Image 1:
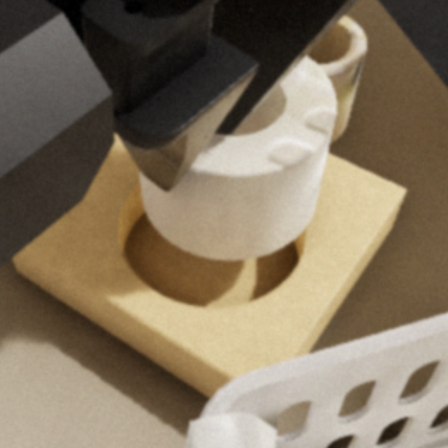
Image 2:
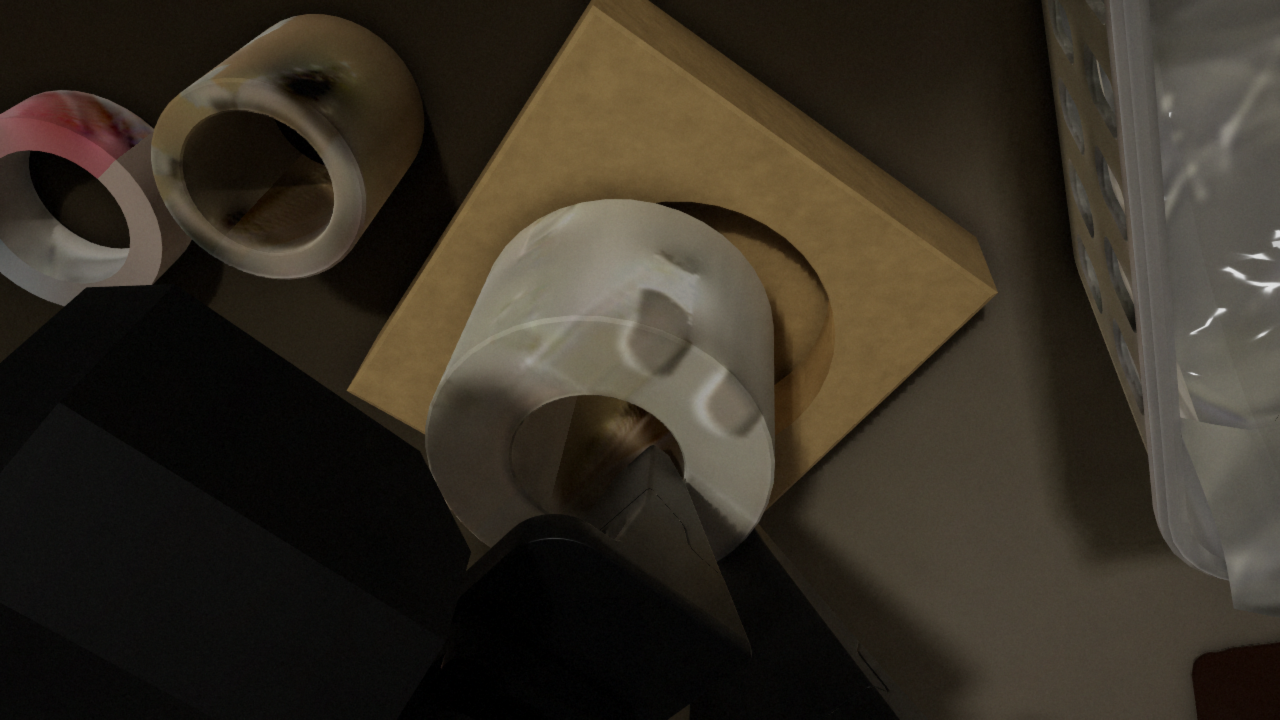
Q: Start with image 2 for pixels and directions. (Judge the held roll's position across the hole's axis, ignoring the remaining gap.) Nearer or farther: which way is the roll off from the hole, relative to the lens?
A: Nearer

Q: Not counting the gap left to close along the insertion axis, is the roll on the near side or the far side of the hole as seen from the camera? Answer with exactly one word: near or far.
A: near

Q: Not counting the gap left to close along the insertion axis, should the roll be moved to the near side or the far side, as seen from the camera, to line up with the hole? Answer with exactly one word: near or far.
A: far

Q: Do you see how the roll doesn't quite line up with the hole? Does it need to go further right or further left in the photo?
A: It needs to go further right.

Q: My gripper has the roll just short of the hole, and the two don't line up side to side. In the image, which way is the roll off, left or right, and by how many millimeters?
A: Left, 11.5 mm
